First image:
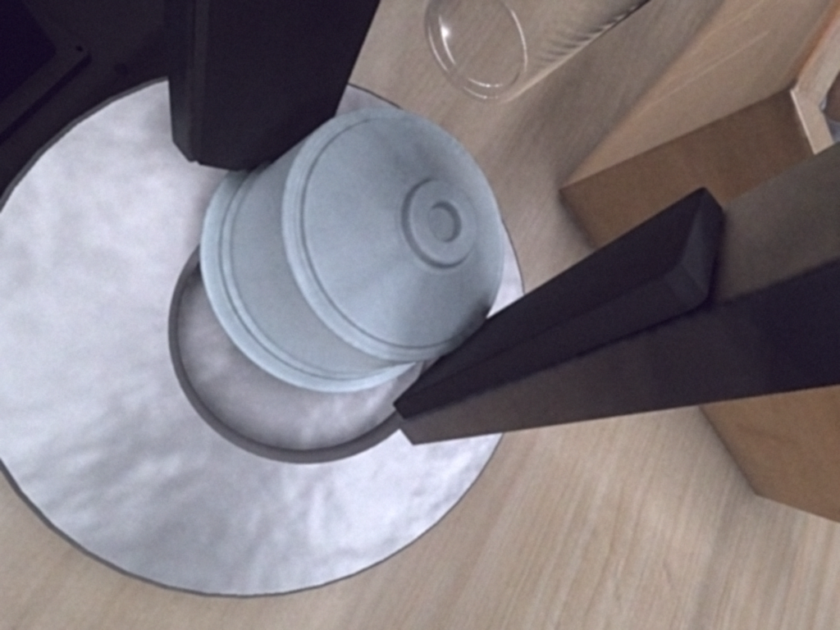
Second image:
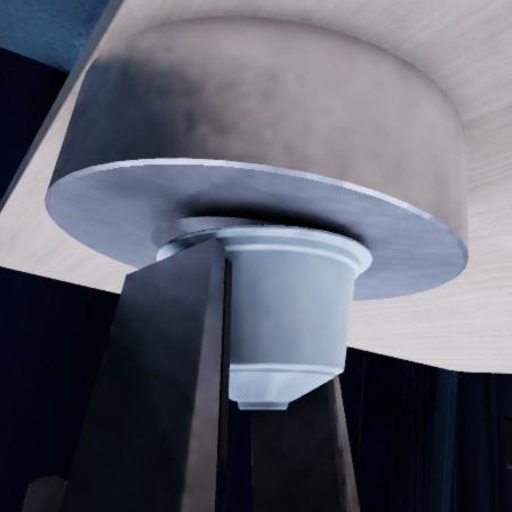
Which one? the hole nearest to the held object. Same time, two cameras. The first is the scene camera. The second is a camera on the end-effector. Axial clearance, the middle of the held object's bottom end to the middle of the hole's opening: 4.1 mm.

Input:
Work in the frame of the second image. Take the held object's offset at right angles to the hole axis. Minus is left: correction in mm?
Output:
-2.7 mm

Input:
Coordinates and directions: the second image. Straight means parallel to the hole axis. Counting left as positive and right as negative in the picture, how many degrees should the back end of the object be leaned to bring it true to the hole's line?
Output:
7°

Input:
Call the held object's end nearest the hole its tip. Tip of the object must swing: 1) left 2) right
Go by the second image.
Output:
2

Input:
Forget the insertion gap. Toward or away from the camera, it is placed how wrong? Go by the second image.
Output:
Too much toward the camera

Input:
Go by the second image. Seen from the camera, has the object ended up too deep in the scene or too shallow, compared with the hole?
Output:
Too shallow

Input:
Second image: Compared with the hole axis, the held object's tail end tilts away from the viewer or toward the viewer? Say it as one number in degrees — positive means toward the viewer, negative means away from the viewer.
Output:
1

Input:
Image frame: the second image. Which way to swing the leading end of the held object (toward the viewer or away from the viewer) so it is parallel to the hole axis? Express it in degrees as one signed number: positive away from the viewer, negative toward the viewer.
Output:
-1
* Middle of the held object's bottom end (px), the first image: x=347, y=264
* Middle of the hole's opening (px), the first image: x=329, y=327
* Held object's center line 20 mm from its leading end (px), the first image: x=389, y=246
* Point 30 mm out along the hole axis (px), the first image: x=368, y=329
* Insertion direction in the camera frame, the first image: [-0.42, 0.02, 0.91]
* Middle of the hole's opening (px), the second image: x=255, y=255
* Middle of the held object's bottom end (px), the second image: x=264, y=257
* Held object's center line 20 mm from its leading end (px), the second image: x=263, y=337
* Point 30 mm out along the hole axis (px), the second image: x=239, y=363
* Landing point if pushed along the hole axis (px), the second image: x=266, y=242
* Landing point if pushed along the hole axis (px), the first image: x=342, y=267
